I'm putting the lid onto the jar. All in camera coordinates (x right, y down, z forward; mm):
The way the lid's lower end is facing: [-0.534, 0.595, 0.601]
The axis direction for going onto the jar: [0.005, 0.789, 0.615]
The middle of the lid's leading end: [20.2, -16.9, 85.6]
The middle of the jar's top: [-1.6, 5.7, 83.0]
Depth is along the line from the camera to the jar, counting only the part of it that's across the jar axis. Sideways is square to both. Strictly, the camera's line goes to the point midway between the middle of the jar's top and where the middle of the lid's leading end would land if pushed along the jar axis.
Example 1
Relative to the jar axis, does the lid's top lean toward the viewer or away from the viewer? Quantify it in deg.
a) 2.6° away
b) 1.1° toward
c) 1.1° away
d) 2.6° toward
d

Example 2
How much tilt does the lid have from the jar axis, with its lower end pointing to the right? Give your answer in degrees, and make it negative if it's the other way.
-33.2

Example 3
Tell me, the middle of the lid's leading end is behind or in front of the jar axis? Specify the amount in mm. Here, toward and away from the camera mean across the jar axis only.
18.6 mm behind

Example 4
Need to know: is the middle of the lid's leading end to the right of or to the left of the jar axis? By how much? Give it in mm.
19.7 mm right
